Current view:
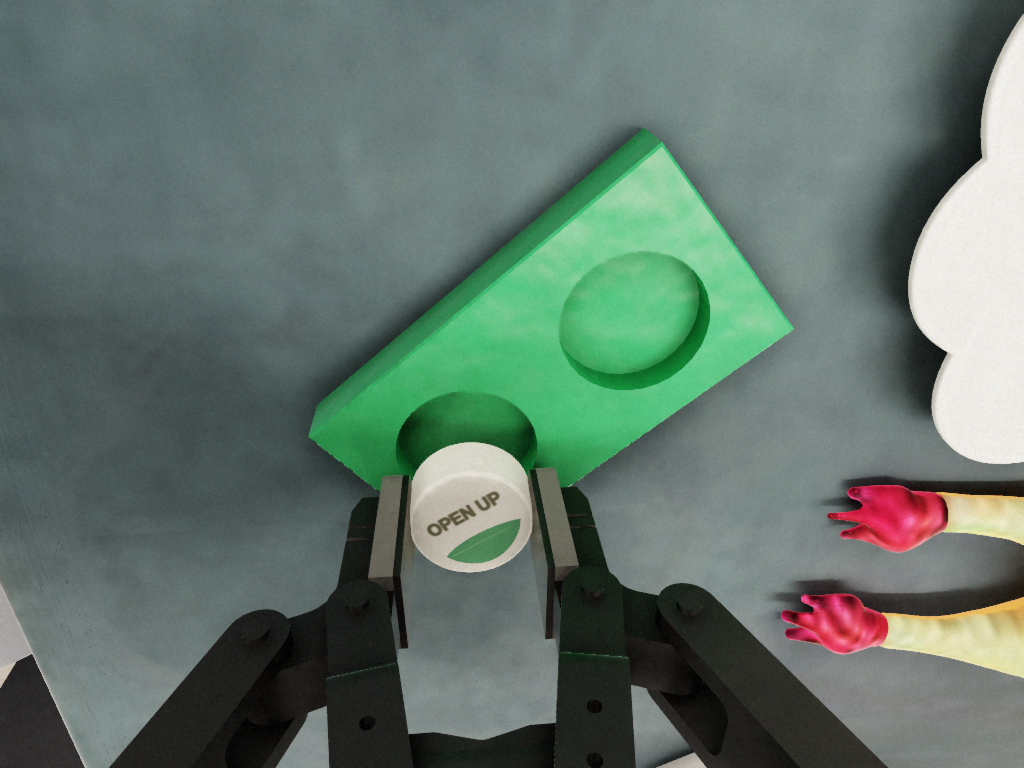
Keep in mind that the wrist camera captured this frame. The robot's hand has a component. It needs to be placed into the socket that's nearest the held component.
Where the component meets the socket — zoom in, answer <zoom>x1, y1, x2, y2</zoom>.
<zoom>320, 290, 640, 610</zoom>
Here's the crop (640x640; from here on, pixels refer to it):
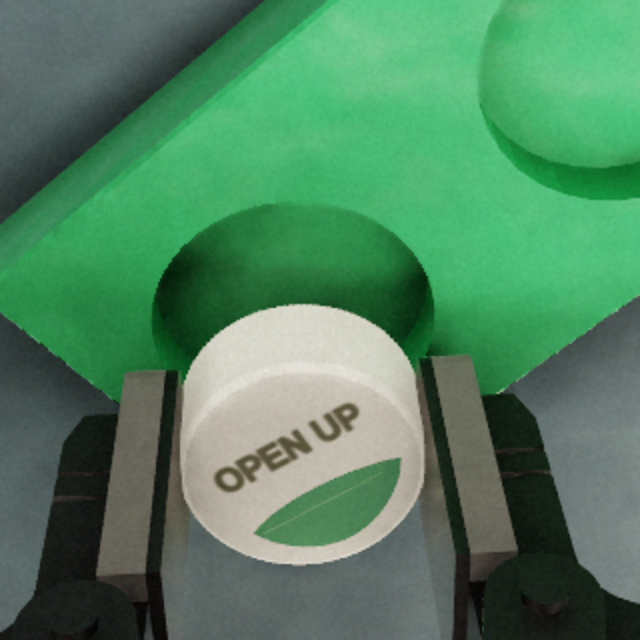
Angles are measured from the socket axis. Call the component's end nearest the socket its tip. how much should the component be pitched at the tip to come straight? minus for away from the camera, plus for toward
+4°
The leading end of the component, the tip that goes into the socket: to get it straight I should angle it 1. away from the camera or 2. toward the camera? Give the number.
2
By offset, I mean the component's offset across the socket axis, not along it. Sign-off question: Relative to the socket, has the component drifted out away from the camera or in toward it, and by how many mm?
Out away from the camera, 11.3 mm
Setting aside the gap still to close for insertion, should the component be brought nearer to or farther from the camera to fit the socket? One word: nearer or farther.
nearer
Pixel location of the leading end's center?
x=300, y=405
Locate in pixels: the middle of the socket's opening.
x=294, y=322
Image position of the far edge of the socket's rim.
x=300, y=432
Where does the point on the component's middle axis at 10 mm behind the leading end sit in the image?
x=302, y=452
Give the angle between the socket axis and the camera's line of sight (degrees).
36
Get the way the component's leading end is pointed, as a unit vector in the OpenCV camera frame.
[-0.08, -0.44, 0.89]
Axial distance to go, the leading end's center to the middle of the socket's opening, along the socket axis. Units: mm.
3.1 mm
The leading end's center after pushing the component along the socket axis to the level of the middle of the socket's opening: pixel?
x=299, y=391
